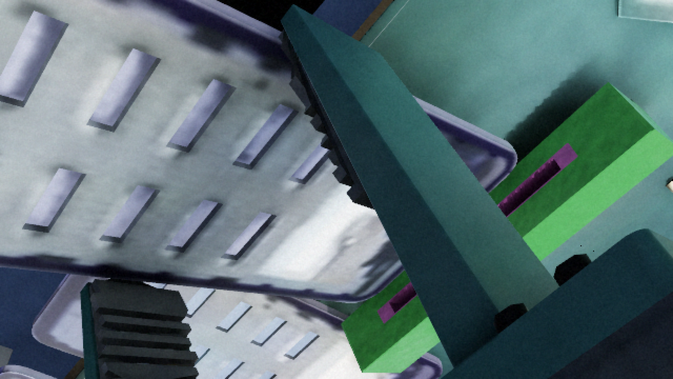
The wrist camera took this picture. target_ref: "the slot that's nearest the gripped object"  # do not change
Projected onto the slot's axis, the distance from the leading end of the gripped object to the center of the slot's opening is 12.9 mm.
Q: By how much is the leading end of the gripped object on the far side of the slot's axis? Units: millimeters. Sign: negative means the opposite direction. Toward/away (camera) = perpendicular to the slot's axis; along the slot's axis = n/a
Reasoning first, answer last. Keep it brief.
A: Leading end at (438, 233), slot at (467, 241)
Gap along the axis ≈ 12.9 mm
Pushed straight in, it lands at (460, 239)
Its miss has a component of 7.2 px farther from the camera
Scale that way ≈ 2.5 px/mm
Offset = 7.2 / 2.5 = 2.9 mm
Answer: 2.9
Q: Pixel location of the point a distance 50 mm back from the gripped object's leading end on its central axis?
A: (330, 206)
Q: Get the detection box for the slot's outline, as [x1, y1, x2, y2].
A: [388, 157, 561, 313]
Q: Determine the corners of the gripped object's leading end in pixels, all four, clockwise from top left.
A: (371, 289), (511, 160), (517, 168), (375, 297)
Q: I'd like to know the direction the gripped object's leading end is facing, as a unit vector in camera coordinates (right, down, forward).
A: [0.70, 0.20, 0.69]
